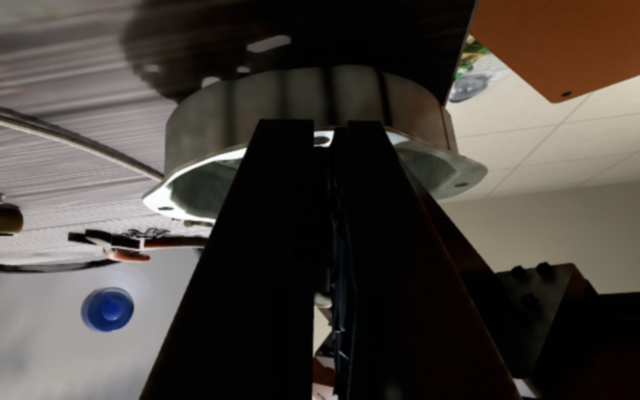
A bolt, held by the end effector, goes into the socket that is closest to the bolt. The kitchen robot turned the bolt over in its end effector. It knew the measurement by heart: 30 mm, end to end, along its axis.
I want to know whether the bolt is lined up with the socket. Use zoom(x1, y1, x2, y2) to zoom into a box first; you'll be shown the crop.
zoom(170, 80, 430, 340)
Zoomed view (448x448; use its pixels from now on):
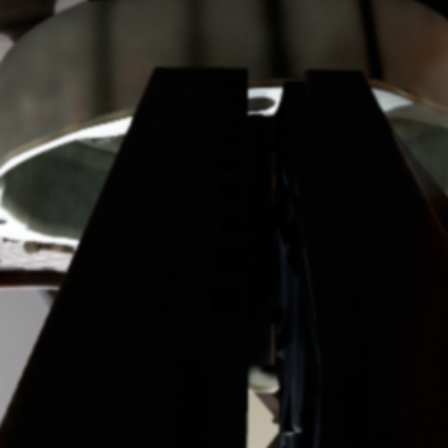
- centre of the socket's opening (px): (256, 104)
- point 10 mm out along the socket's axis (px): (263, 185)
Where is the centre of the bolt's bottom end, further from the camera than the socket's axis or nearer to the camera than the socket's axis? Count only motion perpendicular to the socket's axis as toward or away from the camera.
nearer
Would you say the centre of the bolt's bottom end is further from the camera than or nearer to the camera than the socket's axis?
nearer
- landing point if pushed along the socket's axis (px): (253, 94)
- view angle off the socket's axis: 69°
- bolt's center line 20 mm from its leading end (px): (254, 293)
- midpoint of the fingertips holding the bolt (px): (256, 179)
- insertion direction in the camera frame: [-0.09, -0.97, 0.23]
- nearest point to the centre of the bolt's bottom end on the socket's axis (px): (258, 127)
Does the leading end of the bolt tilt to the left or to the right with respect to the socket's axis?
right
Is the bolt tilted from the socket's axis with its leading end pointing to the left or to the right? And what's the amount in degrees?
right, 5°
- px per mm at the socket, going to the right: 8.4
